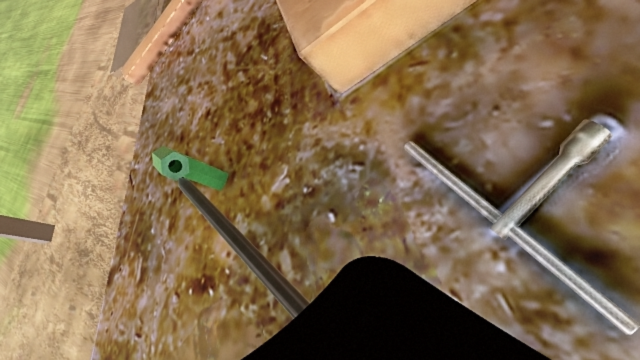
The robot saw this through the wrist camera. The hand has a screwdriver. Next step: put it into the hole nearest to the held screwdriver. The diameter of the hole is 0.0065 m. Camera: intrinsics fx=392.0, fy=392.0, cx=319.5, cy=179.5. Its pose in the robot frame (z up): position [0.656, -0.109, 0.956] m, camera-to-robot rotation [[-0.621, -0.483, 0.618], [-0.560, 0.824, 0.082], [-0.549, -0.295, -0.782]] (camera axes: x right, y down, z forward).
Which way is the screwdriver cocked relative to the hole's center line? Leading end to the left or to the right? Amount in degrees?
7° left

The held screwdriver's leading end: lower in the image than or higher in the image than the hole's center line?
lower

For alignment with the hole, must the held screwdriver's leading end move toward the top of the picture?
yes

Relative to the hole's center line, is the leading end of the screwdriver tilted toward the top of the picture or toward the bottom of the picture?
up

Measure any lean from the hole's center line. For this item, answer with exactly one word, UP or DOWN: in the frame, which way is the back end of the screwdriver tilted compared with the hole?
DOWN

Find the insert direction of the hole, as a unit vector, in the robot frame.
[0.89, 0.22, -0.39]

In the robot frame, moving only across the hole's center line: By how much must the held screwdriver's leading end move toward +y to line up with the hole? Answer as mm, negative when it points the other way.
-4

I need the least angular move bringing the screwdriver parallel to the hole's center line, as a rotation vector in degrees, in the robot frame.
[0, 12, 7]

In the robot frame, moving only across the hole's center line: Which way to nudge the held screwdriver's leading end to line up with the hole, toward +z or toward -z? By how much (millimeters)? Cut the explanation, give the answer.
3 mm +z

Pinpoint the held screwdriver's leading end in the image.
(179, 178)

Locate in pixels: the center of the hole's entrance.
(175, 166)

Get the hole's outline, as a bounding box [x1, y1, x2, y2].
[168, 159, 182, 172]

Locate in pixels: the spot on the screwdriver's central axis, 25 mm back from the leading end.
(197, 197)

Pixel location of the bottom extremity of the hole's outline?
(175, 172)

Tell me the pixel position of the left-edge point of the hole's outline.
(168, 166)

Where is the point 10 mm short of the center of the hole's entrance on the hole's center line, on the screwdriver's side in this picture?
(178, 168)

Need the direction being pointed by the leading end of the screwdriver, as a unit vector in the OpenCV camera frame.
[-0.57, -0.32, 0.76]

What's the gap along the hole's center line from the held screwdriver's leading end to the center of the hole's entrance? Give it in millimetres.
Hard to tell from nearly end-on: probably 3 to 24 mm. A look from the side would help.

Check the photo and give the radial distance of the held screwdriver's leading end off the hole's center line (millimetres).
5
